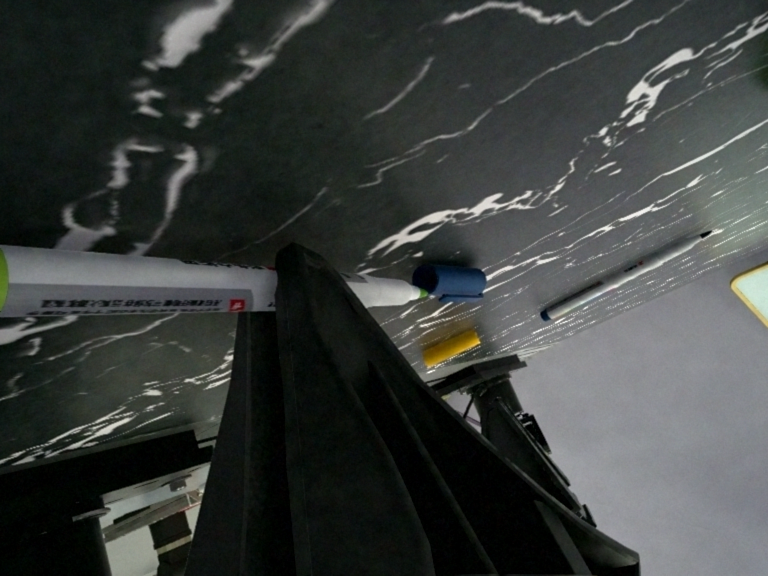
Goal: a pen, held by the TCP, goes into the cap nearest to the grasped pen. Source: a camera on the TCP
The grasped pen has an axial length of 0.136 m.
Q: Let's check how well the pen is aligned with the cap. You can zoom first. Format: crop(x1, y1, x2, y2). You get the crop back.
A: crop(370, 250, 480, 360)
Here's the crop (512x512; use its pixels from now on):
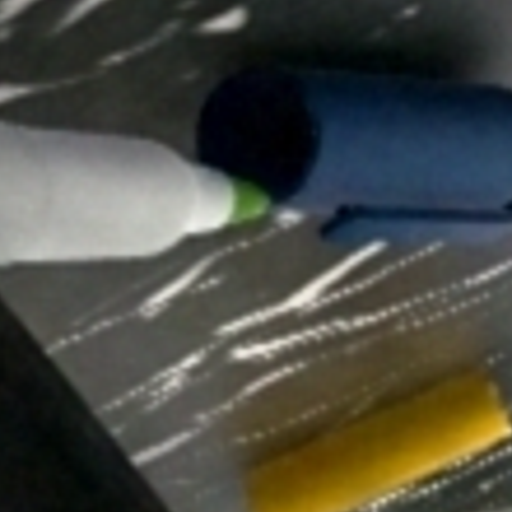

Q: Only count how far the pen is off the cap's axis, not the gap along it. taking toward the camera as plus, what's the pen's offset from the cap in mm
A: +2.0 mm
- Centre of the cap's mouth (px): (256, 138)
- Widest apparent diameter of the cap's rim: 125 px
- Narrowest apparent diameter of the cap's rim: 109 px
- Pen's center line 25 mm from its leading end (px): (75, 196)
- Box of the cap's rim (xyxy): [203, 75, 311, 200]
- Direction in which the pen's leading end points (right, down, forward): [0.55, 0.02, 0.83]
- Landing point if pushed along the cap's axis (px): (277, 201)
